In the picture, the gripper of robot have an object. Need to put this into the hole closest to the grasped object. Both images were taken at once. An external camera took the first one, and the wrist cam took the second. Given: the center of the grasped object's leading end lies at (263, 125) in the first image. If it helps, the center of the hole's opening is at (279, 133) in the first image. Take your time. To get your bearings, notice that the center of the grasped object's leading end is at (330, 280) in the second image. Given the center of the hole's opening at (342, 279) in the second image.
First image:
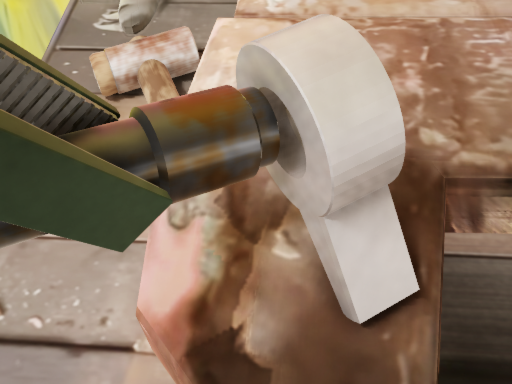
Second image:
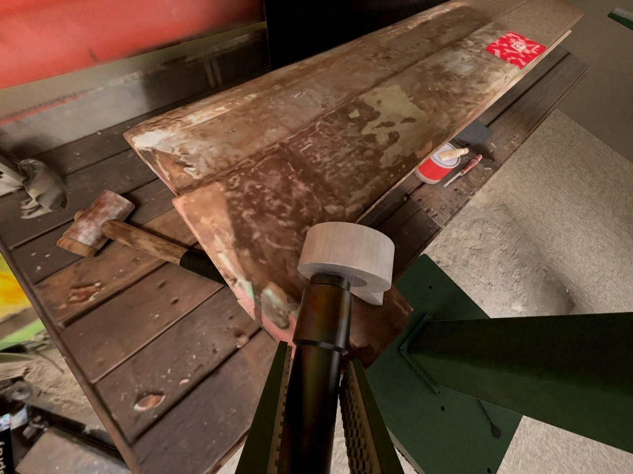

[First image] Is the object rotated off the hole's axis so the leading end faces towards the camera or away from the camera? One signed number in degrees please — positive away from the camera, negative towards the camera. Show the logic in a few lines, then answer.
If it were straight, the object would be seen about 71° from end-on
It's seen about 63° from end-on
Its back end leans 71 - 63 = 8° towards the camera, so its leading end points away from the camera
Final answer: 8
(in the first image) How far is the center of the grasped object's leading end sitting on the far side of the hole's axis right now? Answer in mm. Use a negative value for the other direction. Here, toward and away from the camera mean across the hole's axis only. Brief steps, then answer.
The first image: leading end at (263, 125), hole at (279, 133)
The second image: leading end at (330, 280), hole at (342, 279)
Let g be the gap along the axis, d the offset away from the first image's camera, and s the offset downward in the first image
s ≈ -5.2 mm
In the first image it looks 4.2 mm out along the axis: 0.94 g + 0.34 d = 4.2
In the second image it looks -8.1 mm across the axis (right is positive): -0.81 d + 0.59 s = -8.1
Solving: g = 2.2 mm, d = 6.2 mm
Final answer: 6.2
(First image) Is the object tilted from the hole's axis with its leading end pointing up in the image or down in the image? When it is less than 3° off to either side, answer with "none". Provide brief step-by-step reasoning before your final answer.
Leading end at (263, 125)
50 mm back along its center line: (131, 162)
If it were straight, that would be at (134, 181)
The difference has a component of 18.5 px up in the image
At about 3.04 px/mm, that's 18.5 / 3.04 = 6.1 mm
Its back end leans asin(6.1 / 50) = 7° that way, so its leading end points down in the image
Final answer: Down
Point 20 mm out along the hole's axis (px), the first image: (229, 156)
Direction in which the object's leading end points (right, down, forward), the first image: [0.86, -0.29, 0.41]
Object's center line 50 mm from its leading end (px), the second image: (317, 358)
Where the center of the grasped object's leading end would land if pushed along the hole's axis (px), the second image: (331, 277)
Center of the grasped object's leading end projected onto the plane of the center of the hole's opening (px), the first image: (268, 122)
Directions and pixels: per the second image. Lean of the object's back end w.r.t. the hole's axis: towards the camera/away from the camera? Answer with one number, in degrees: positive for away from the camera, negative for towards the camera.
-11
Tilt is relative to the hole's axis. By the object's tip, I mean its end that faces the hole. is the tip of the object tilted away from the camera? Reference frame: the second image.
yes
